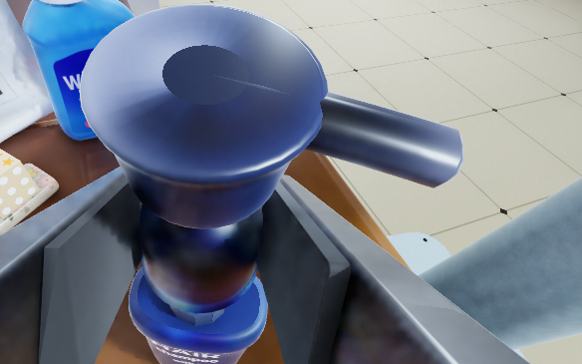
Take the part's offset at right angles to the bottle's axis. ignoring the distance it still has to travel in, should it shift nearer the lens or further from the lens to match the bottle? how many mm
further from the lens, 6.0 mm
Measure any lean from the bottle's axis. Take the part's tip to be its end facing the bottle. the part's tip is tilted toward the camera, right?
no
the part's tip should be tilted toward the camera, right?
yes
